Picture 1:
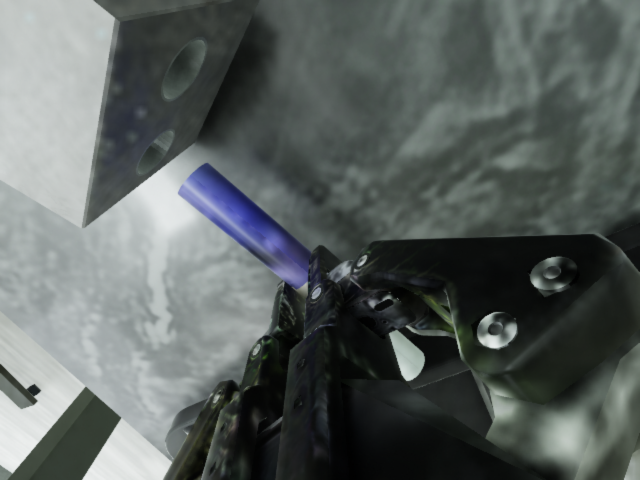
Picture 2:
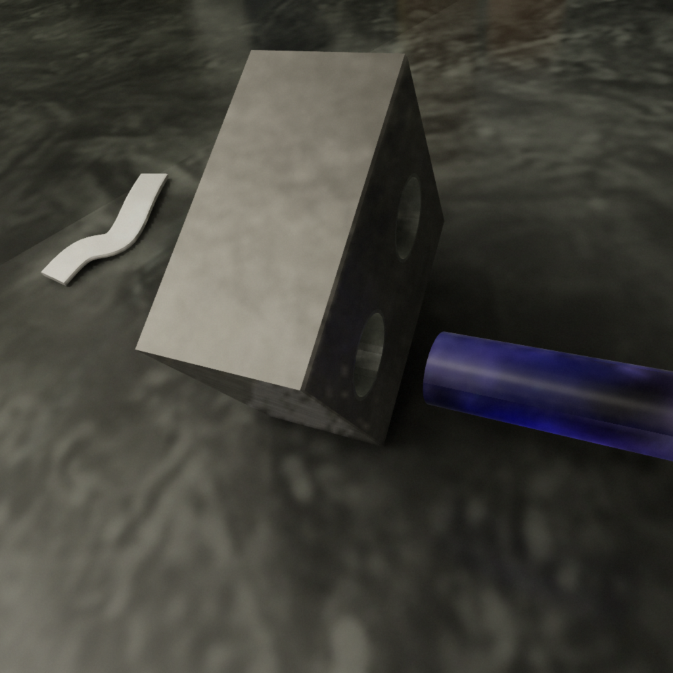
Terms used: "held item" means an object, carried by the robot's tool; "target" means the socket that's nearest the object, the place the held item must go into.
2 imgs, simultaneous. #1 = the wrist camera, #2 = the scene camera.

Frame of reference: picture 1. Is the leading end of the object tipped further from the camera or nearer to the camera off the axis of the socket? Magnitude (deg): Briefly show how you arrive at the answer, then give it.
If it were straight, the object would be seen about 80° from end-on
It's seen about 76° from end-on
Its tail end leans 80 - 76 = 4° nearer to the camera, so its leading end points further from the camera
Final answer: 4 degrees further
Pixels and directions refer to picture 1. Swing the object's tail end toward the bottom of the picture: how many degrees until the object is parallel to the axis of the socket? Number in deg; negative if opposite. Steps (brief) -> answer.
Leading end at (192, 178)
50 mm back along its center line: (286, 254)
If it were straight, that would be at (290, 247)
The difference has a component of 7.6 px toward the bottom of the picture
At about 2.25 px/mm, that's 7.6 / 2.25 = 3.4 mm
Its tail end leans asin(3.4 / 50) = 4° that way, so its leading end points toward the top of the picture
Final answer: -4
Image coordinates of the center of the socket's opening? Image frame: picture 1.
(156, 152)
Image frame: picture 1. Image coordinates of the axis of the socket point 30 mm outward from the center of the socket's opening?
(221, 198)
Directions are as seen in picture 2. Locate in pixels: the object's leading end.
(434, 367)
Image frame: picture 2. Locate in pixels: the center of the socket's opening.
(369, 355)
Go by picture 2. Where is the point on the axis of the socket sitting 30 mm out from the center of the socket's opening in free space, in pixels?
(492, 381)
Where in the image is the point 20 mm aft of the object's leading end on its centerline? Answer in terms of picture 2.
(521, 383)
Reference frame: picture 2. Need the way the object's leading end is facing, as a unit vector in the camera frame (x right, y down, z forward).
[-0.89, -0.15, 0.44]
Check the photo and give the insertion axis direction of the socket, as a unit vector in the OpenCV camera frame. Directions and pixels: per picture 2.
[-0.92, -0.19, 0.35]
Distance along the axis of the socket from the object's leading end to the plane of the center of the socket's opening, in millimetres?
16.3 mm
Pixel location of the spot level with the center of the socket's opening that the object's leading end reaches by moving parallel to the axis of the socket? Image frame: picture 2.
(370, 354)
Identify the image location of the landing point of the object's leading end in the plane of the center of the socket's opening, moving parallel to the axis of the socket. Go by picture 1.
(156, 152)
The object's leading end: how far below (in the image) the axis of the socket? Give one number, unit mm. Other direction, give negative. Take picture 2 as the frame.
-0.3
